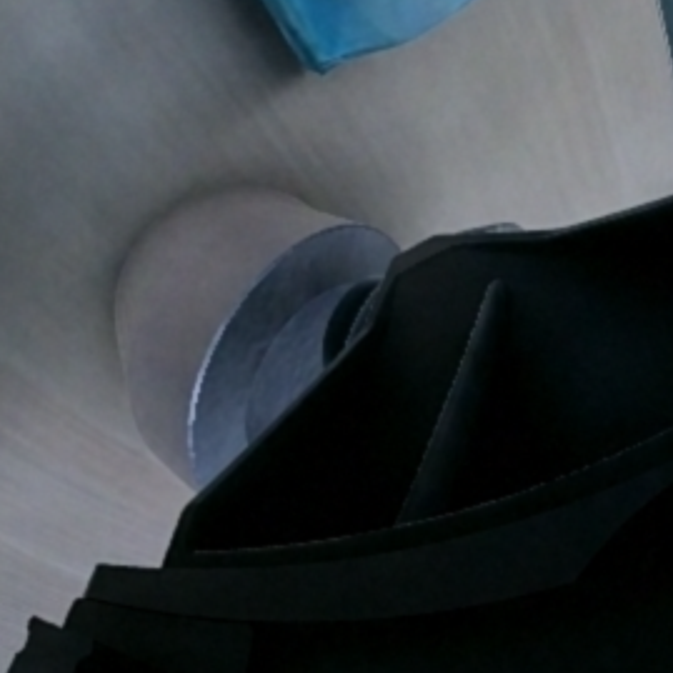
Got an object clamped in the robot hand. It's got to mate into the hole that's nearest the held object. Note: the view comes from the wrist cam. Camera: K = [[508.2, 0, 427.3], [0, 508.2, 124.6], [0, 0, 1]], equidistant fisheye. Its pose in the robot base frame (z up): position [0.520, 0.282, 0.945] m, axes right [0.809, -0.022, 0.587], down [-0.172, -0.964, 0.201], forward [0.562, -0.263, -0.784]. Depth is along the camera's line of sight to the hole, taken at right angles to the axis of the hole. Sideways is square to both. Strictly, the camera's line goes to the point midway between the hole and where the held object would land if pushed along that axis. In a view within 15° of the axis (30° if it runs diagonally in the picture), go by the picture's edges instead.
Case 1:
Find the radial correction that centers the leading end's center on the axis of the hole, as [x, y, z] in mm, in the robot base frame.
[-5.5, -21.7, 2.4]
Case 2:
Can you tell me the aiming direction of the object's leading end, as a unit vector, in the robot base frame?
[-0.33, -0.06, -0.94]
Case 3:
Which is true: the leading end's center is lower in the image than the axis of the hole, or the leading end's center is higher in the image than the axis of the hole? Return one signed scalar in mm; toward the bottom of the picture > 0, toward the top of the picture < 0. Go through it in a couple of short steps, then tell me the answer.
Leading end at [367, 334], hole at [328, 386]
Gap along the axis ≈ 12.5 mm
Pushed straight in, it lands at [331, 319]
Its miss has a component of 62.0 px toward the top of the picture
Scale that way ≈ 3.37 px/mm
Offset = 62.0 / 3.37 = 18.4 mm
Answer: -18.4
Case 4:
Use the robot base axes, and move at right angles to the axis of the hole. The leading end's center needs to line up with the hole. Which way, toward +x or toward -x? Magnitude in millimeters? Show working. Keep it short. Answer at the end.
Move toward the bottom of the picture ≈ 18.4 mm, along [-0.71, -0.64, 0.31]
Move away from the viewer ≈ 13.0 mm, along [0.58, -0.77, -0.25]
x: 18.4 × -0.71 + 13.0 × 0.58 = -5.5 mm
Answer: 5.5 mm -x
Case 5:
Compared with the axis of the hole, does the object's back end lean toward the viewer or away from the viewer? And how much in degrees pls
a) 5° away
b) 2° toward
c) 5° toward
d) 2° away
c
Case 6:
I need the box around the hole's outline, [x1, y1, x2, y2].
[245, 284, 389, 479]
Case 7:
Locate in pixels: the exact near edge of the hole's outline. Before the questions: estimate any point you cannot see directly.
[261, 361]
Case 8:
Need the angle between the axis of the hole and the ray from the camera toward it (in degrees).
58
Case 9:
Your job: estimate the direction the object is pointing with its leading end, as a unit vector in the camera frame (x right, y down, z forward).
[-0.82, -0.08, 0.57]
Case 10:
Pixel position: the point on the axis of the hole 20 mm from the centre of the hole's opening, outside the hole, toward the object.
[384, 413]
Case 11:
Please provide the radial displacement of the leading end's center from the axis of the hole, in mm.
22.5
